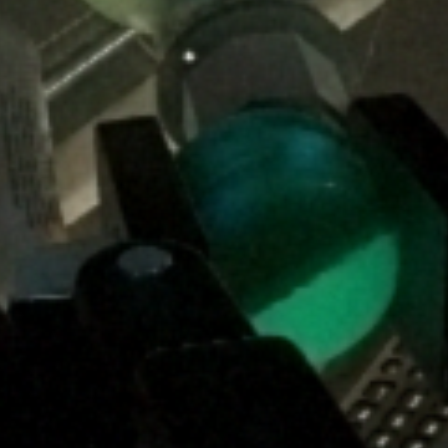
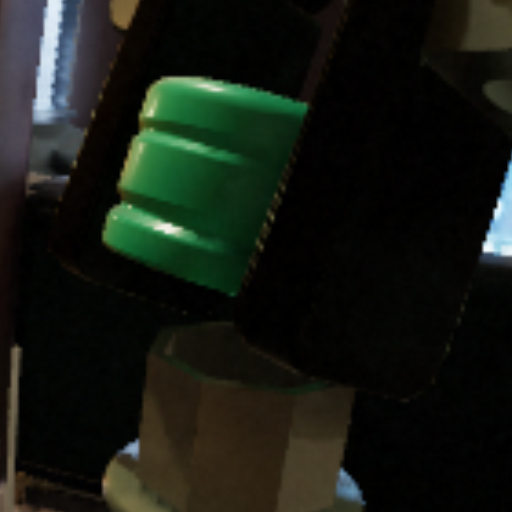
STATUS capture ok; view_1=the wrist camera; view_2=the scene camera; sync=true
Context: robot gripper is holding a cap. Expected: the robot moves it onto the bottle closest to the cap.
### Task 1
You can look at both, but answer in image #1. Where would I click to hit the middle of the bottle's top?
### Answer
[280, 160]
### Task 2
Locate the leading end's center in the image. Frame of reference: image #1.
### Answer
[261, 206]
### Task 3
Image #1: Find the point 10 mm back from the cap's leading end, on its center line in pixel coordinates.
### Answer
[279, 249]
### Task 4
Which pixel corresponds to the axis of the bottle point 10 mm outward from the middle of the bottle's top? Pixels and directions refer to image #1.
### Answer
[298, 215]
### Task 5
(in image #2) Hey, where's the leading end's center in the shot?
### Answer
[229, 280]
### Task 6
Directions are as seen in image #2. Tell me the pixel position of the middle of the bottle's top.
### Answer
[255, 353]
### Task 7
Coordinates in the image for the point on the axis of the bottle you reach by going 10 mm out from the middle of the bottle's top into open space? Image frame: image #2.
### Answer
[269, 253]
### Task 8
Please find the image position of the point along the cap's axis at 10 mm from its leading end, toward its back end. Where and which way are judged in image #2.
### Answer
[259, 181]
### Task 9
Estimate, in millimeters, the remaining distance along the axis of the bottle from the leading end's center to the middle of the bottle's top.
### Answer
7 mm
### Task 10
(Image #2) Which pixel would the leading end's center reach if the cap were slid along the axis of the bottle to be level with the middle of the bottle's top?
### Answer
[221, 343]
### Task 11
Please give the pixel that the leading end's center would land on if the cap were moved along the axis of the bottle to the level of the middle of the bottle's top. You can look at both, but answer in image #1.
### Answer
[250, 171]
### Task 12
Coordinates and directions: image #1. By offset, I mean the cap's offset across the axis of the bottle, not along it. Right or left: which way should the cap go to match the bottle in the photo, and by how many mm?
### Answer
Right, 4 mm
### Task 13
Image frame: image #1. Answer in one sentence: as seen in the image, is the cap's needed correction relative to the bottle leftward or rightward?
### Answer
Its needed correction is rightward.
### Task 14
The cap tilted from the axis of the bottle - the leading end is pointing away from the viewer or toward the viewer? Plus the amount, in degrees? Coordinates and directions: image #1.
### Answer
away, 12 degrees
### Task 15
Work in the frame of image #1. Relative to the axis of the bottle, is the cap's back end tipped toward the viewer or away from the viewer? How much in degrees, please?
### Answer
toward, 12 degrees
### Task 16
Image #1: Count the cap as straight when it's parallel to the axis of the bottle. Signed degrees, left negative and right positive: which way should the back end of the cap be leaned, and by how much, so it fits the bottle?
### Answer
-4°
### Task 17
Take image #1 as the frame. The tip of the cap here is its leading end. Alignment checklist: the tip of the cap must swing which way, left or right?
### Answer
right
